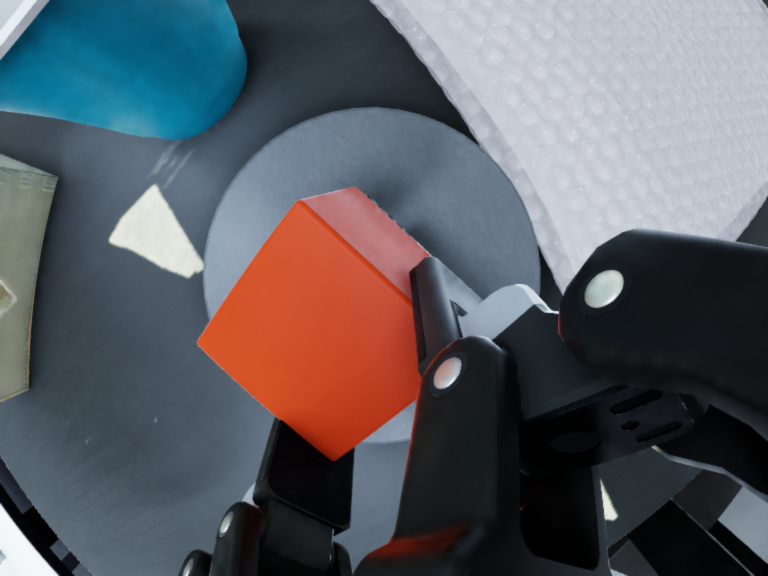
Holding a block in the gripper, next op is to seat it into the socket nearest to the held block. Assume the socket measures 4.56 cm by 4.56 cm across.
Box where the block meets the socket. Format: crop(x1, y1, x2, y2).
crop(230, 130, 520, 420)
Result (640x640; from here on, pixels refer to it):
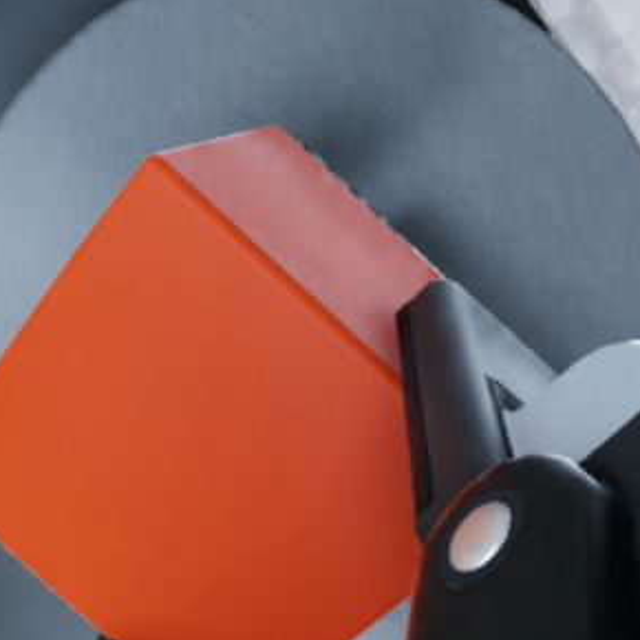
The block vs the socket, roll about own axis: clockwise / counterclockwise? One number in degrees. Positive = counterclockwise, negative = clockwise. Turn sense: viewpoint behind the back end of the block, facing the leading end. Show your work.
Across its leading end, its midline runs from (175, 240) to (406, 450)
Matched to the socket, that would run from (177, 238) to (404, 452)
So it's rolled about 1° counterclockwise
Final answer: 1
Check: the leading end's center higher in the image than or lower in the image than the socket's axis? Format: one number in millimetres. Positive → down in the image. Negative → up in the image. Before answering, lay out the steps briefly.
Leading end at (291, 346), socket at (305, 334)
Gap along the axis ≈ 22.2 mm
Pushed straight in, it lands at (300, 333)
Its miss has a component of 1.5 px up in the image
Scale that way ≈ 6.05 px/mm
Offset = 1.5 / 6.05 = 0.2 mm
Final answer: -0.2
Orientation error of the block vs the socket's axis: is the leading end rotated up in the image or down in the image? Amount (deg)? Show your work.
Leading end at (291, 346)
30 mm back along its center line: (229, 432)
If it were straight, that would be at (272, 375)
The difference has a component of 59.0 px down in the image
At about 9.38 px/mm, that's 59.0 / 9.38 = 6.3 mm
Its back end leans asin(6.3 / 30) = 12° that way, so its leading end points up in the image
Final answer: up, 12 degrees
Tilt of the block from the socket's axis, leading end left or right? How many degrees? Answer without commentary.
right, 9 degrees
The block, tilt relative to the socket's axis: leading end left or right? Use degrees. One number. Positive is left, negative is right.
-9
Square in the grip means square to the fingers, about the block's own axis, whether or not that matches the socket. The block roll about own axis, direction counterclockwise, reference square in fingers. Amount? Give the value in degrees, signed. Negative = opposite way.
1
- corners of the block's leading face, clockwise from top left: (276, 121), (517, 346), (307, 540), (91, 347)
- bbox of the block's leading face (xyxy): [91, 121, 517, 540]
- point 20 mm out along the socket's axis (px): (298, 347)
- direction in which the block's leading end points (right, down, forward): [0.17, -0.31, 0.94]
